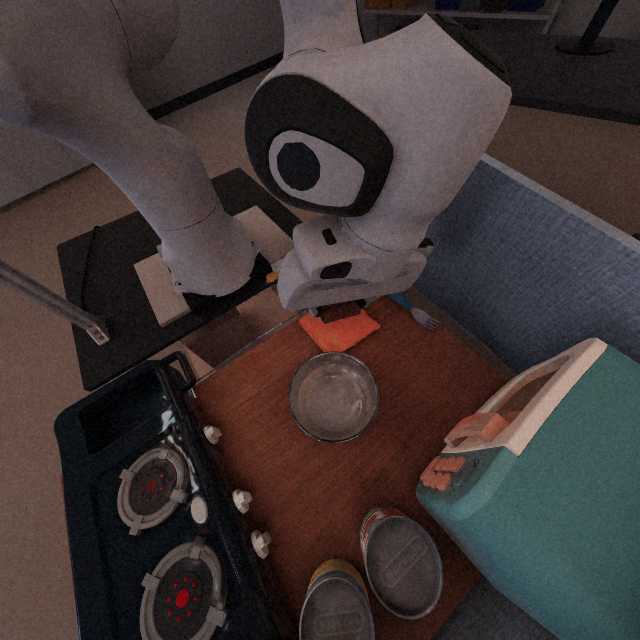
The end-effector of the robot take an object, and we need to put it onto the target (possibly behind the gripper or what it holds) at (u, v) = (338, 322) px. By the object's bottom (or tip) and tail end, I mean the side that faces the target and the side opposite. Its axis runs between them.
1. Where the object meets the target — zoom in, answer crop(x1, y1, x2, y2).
crop(260, 240, 410, 390)
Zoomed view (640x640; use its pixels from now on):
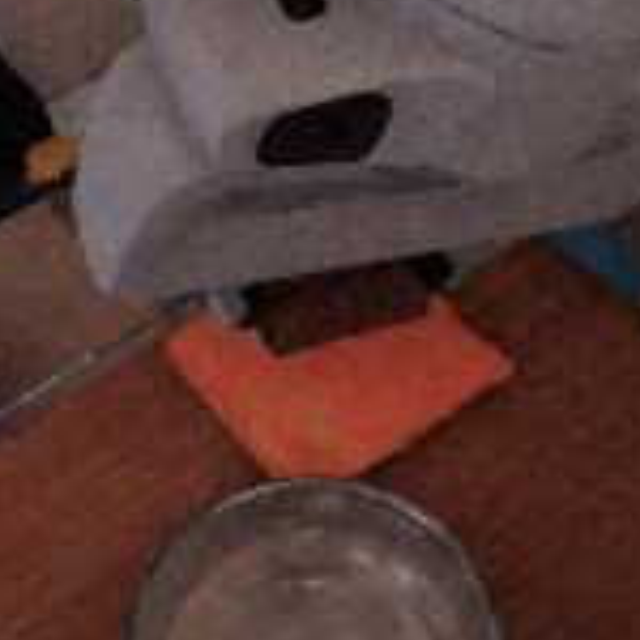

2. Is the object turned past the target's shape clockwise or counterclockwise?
clockwise

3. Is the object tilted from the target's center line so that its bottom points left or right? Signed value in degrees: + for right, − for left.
-14

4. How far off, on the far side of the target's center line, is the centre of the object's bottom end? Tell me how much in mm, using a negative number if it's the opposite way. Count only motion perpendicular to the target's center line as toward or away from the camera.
-2.3

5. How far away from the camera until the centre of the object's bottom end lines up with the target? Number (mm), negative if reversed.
2.3

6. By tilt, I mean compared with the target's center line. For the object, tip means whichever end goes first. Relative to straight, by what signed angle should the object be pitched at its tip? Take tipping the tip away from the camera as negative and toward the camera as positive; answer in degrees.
-8°

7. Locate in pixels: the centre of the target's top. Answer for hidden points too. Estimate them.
(334, 350)

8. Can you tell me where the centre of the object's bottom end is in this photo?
(333, 303)

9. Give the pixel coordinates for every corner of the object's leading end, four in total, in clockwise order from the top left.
(233, 289), (386, 252), (430, 316), (273, 360)

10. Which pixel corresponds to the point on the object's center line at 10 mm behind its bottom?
(339, 285)

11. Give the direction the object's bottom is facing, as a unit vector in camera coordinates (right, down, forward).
[-0.17, 0.61, 0.77]

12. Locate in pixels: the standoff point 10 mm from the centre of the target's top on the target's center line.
(334, 337)

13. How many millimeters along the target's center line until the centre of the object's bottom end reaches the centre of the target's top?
Unclear at this size: probably 4 to 48 mm. A closer look would settle it.

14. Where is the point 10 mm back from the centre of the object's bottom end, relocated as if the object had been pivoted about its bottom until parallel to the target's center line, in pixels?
(332, 288)

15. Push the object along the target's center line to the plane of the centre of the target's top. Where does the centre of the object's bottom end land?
(334, 355)
